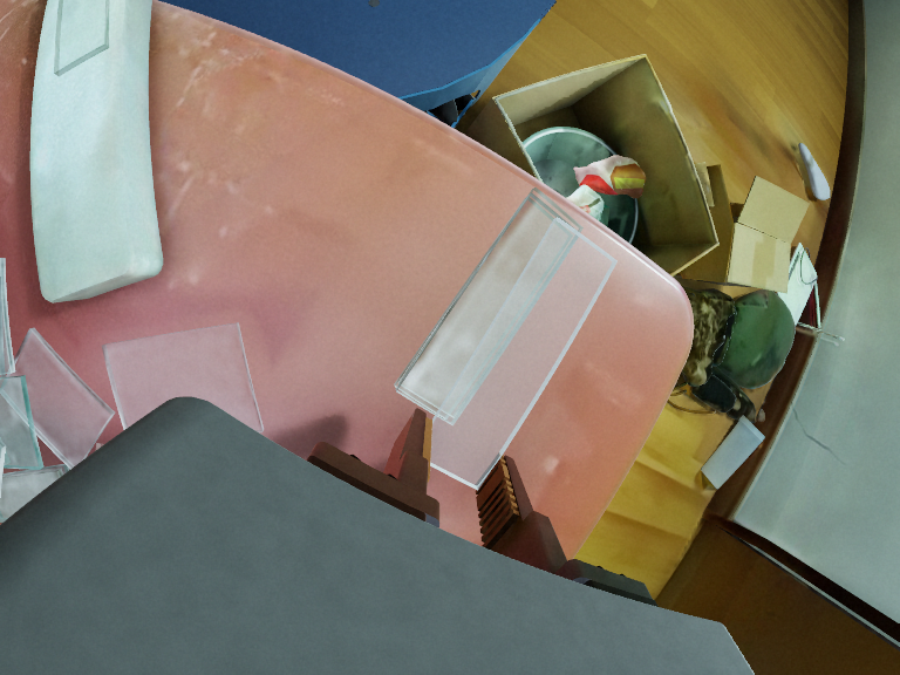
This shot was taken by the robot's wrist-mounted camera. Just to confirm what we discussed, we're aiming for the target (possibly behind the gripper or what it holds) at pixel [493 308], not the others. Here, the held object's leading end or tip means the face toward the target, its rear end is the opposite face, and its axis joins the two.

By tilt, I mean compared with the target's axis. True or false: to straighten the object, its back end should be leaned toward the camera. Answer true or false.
false
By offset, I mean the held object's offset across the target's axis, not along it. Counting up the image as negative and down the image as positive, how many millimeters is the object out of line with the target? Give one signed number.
+12.7 mm
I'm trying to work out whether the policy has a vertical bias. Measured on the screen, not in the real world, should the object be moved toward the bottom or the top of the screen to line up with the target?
Top
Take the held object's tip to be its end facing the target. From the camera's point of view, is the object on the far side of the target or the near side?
The far side
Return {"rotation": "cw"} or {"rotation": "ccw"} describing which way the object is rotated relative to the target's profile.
{"rotation": "ccw"}
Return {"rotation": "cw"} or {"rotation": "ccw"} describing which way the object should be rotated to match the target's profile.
{"rotation": "cw"}
